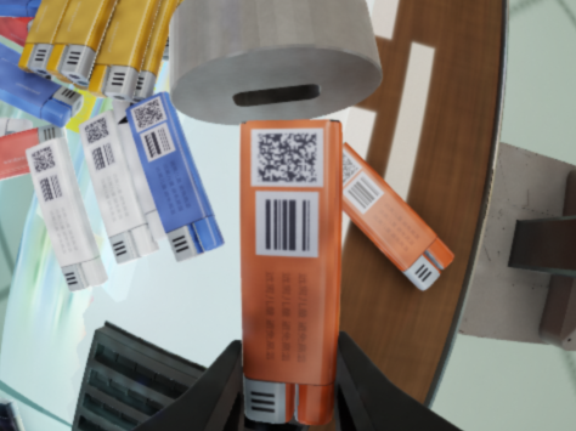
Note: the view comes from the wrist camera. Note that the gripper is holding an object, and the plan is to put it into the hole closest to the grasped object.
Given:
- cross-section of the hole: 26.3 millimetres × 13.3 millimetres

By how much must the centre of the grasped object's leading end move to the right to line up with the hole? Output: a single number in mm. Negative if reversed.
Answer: -3.0
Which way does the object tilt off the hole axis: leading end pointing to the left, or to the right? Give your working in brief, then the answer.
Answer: Leading end at (291, 122)
50 mm back along its center line: (290, 317)
If it were straight, that would be at (314, 326)
The difference has a component of 23.0 px to the left
At about 4.03 px/mm, that's 23.0 / 4.03 = 5.7 mm
Its tail end leans asin(5.7 / 50) = 7° that way, so its leading end points to the right
Final answer: right
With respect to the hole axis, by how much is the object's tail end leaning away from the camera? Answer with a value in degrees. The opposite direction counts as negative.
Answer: 10
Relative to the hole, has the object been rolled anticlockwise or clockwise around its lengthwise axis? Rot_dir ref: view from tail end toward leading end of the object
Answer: anticlockwise
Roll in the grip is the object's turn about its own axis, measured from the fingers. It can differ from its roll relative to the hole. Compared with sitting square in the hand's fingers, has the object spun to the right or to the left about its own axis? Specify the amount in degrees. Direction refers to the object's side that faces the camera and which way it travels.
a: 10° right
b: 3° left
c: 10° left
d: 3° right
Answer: c
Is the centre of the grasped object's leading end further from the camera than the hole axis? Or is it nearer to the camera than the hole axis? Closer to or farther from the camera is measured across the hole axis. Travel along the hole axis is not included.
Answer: nearer
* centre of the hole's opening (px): (277, 95)
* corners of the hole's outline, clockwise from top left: (230, 93), (321, 82), (319, 98), (237, 107)
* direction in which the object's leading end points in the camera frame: [0.00, -1.00, 0.03]
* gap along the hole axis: 13.7 mm
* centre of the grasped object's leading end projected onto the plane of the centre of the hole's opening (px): (285, 71)
